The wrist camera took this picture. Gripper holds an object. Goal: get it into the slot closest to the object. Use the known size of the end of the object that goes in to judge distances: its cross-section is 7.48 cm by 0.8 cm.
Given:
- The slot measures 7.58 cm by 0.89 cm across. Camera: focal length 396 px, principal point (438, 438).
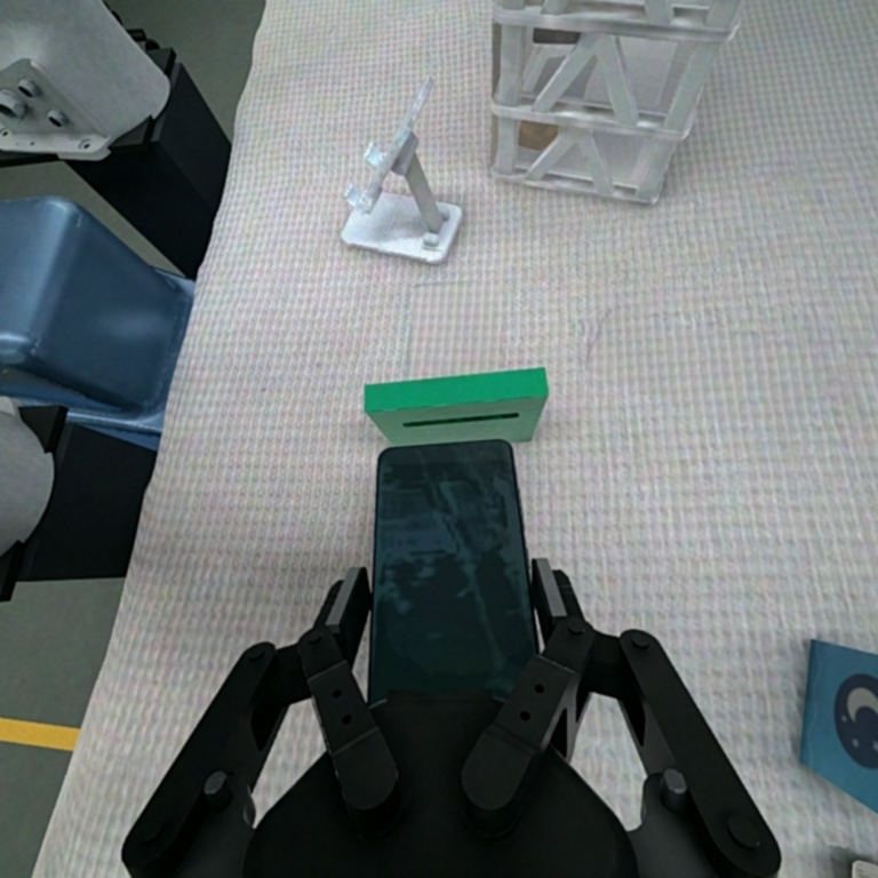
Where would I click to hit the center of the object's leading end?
(444, 443)
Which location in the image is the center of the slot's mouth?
(459, 420)
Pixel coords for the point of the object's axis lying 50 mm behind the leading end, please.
(447, 533)
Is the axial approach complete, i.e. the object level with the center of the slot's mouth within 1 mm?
No
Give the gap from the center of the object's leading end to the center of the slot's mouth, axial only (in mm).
24.7 mm
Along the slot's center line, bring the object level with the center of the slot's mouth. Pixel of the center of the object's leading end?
(441, 402)
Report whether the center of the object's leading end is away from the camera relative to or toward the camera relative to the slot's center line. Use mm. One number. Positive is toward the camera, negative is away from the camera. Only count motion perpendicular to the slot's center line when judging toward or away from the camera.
31.5
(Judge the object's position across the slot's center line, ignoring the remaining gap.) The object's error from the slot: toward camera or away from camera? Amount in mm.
Toward camera, 31.5 mm.
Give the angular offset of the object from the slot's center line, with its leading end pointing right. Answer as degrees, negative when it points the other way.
1
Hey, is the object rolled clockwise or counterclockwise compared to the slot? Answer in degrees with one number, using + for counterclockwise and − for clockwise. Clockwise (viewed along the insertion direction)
-1
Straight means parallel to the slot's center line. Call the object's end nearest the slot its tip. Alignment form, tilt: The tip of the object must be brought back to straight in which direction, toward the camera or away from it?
The tip must be brought back 10° toward the camera.
